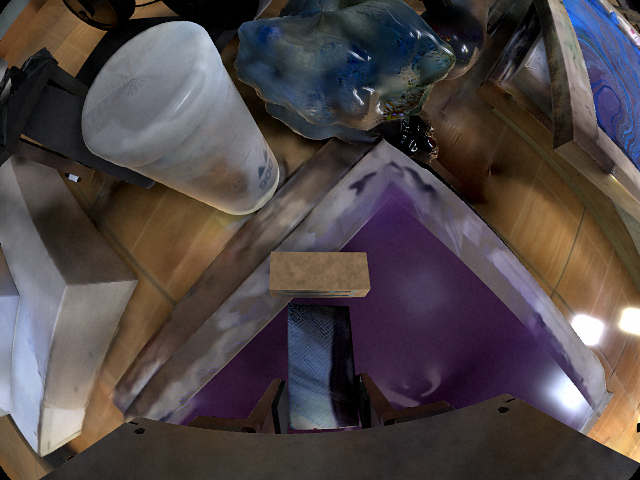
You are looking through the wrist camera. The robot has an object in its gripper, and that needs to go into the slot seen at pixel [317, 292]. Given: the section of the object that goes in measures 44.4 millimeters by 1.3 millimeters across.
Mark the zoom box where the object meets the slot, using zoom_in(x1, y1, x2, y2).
zoom_in(210, 250, 410, 450)
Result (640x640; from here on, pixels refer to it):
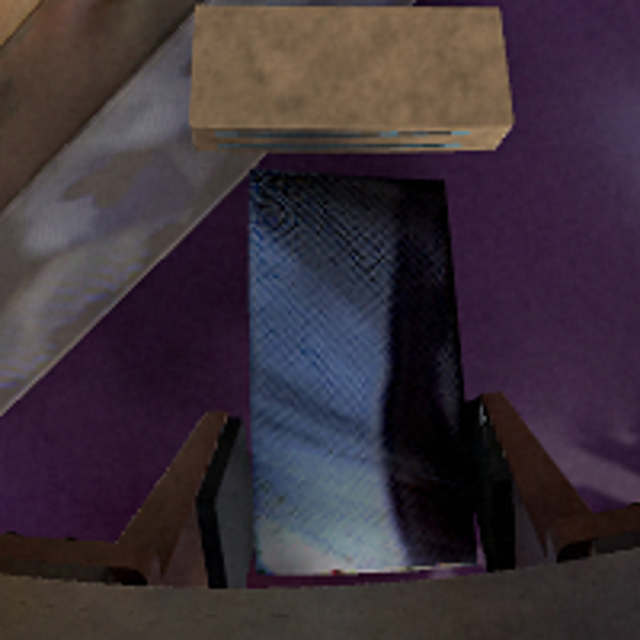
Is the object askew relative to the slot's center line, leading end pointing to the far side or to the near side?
Far side
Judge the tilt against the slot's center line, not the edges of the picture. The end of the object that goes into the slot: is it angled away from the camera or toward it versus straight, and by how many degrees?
Away from the camera, 14°
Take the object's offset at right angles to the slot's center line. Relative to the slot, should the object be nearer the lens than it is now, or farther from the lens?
Nearer
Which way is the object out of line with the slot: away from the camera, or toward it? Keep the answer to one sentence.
It is out of line away from the camera.
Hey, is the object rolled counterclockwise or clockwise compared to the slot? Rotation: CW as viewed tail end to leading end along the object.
Clockwise
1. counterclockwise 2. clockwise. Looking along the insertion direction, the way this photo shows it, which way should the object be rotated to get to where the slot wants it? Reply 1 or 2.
1
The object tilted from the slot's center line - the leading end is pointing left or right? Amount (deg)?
1° left
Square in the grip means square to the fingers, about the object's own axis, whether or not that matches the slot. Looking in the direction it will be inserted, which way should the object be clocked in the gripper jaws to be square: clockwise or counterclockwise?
Counterclockwise
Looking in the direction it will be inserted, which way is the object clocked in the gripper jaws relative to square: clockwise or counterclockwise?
Clockwise
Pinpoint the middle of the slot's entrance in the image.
(344, 134)
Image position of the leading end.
(347, 173)
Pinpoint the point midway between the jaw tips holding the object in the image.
(359, 469)
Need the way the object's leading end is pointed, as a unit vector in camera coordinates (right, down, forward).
[-0.05, -0.71, 0.70]
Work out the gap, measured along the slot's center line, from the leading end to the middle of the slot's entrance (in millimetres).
3.3
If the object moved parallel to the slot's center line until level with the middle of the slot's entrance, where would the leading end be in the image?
(347, 159)
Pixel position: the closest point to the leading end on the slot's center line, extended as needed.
(344, 149)
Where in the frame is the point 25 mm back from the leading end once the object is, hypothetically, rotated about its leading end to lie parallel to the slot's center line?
(352, 283)
